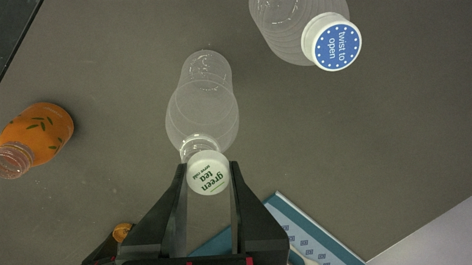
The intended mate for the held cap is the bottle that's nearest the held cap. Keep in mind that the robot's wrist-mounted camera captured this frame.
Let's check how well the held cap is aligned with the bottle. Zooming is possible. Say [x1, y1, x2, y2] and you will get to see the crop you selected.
[170, 100, 270, 200]
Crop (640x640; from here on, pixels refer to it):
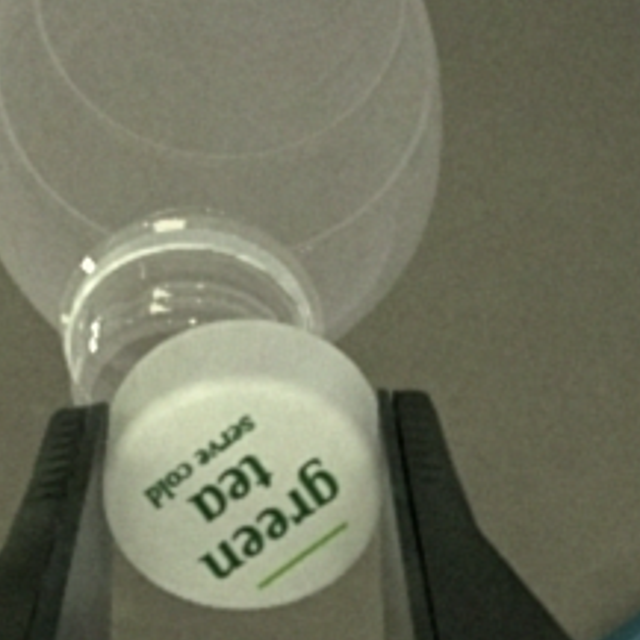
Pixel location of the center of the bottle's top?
[185, 409]
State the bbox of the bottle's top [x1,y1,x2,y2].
[77, 321, 290, 491]
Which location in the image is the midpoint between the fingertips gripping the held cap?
[248, 511]
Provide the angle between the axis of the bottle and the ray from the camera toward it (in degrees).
37
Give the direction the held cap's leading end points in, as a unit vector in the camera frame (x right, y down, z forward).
[-0.07, -0.43, 0.90]
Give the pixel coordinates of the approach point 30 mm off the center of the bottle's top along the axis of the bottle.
[169, 583]
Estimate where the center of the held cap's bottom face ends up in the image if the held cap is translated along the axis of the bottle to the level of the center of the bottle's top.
[247, 390]
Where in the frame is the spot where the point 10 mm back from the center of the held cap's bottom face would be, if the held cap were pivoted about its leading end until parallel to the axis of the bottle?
[243, 494]
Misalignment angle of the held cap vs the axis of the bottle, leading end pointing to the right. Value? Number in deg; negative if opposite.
0
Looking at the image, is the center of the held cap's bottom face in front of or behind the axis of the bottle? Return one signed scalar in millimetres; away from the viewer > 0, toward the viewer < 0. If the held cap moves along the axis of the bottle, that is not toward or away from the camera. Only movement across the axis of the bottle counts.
-3.0
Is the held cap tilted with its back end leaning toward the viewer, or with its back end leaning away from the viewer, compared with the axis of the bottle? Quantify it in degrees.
5° toward
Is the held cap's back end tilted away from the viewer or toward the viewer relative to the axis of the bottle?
Toward
